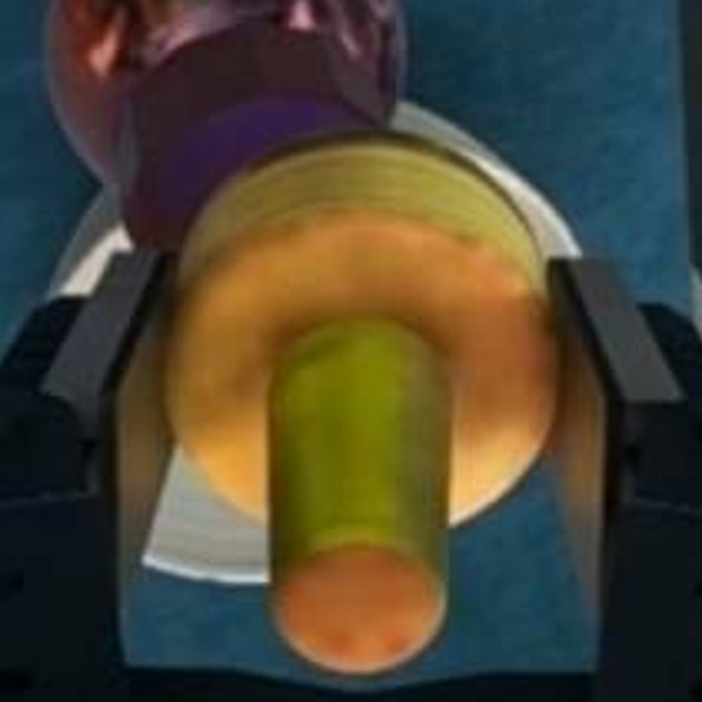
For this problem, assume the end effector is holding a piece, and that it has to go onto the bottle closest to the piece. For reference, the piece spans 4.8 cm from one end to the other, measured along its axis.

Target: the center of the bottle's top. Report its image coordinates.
(269, 208)

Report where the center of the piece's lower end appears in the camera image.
(361, 282)

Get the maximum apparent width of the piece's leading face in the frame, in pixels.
357

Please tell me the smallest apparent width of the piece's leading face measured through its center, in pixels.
307

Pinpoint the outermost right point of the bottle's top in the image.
(405, 164)

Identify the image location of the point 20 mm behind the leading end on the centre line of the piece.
(360, 394)

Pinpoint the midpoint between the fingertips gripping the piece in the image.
(361, 360)

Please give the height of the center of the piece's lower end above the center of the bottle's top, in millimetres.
15.7

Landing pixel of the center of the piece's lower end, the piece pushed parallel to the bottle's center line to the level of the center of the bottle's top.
(333, 199)

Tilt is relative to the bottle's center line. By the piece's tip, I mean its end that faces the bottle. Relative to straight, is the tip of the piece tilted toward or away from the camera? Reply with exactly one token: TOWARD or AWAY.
AWAY

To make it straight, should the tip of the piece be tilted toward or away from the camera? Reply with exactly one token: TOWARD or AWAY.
TOWARD

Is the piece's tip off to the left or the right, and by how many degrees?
The right, 11°

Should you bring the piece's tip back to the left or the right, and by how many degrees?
The left, 11°
